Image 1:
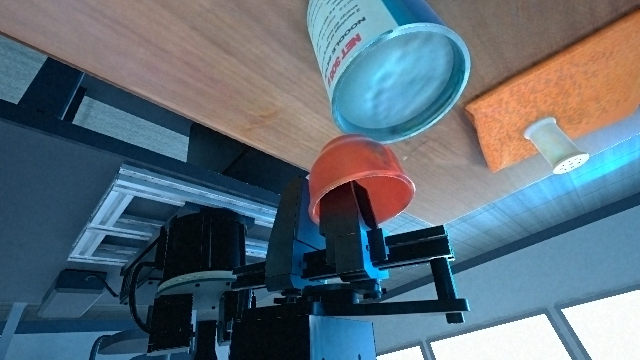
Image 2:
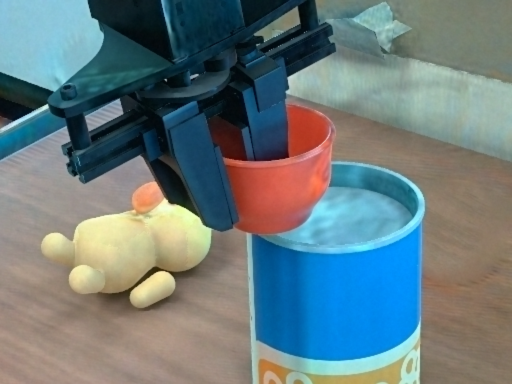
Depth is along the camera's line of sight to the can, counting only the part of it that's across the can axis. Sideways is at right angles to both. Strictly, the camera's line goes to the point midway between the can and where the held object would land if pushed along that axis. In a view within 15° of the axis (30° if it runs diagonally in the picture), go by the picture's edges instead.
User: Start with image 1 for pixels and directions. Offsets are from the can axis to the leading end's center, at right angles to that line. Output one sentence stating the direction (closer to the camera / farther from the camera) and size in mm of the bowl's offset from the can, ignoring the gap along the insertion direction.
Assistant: The bowl is 11.5 mm farther from the camera.
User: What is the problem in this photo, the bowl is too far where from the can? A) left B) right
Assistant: A
